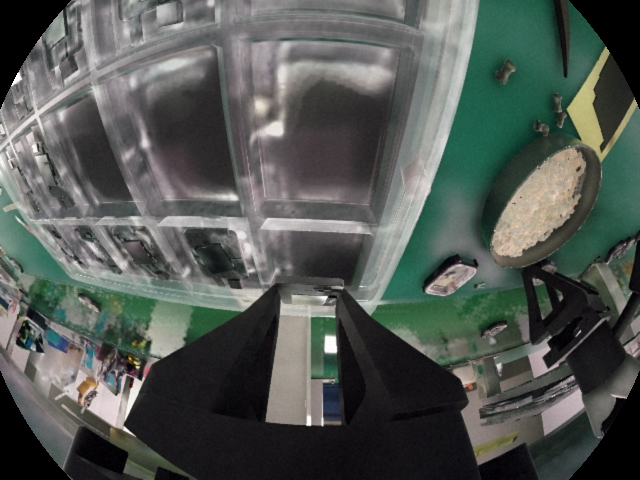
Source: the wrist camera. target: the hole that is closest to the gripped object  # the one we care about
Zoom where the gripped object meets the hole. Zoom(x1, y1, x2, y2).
zoom(170, 150, 430, 410)
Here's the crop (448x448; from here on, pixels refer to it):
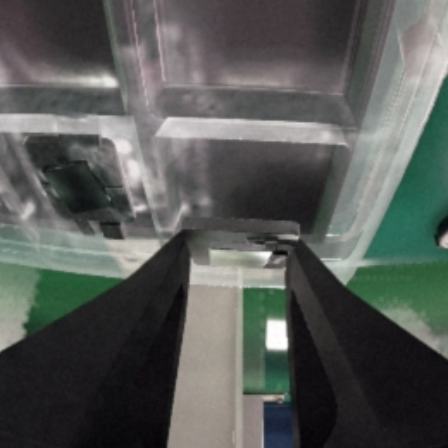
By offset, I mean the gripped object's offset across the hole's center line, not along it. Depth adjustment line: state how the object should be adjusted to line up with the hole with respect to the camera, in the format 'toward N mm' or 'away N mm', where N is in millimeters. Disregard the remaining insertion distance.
toward 1.8 mm
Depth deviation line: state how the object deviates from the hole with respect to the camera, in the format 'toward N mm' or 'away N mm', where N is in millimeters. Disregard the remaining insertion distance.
away 1.8 mm
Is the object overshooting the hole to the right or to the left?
left
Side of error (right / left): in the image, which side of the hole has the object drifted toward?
Left
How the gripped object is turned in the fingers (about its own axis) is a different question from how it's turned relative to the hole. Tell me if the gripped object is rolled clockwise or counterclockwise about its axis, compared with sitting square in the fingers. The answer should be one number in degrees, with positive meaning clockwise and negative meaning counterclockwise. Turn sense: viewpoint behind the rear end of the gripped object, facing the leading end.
-1
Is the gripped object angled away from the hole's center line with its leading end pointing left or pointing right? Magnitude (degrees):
Right, 1°
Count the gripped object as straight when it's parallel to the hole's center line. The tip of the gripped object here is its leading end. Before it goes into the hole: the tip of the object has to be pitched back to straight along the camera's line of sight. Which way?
Away from the lens
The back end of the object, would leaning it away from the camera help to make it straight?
No
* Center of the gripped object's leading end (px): [239, 241]
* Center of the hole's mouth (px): [249, 221]
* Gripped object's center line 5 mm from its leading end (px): [238, 258]
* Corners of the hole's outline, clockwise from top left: [155, 137], [352, 146], [310, 273], [181, 268]
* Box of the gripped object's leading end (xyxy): [179, 215, 300, 259]
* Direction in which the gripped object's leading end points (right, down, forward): [0.03, -0.88, 0.48]
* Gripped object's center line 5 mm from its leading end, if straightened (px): [239, 256]
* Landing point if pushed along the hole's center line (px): [240, 224]
